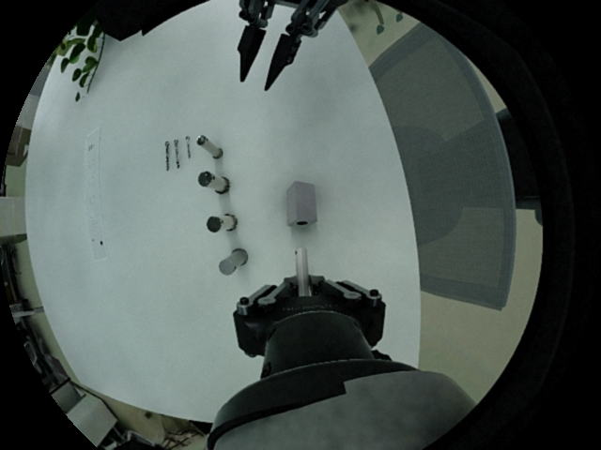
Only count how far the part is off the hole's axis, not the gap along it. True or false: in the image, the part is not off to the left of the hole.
False

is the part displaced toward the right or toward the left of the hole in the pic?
toward the left

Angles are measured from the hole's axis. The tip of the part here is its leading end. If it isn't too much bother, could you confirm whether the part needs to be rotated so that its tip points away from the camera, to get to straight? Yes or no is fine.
No

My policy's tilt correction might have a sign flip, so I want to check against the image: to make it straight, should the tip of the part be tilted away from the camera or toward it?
The tip should be tilted toward the camera.

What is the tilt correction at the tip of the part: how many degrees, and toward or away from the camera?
11° toward the camera
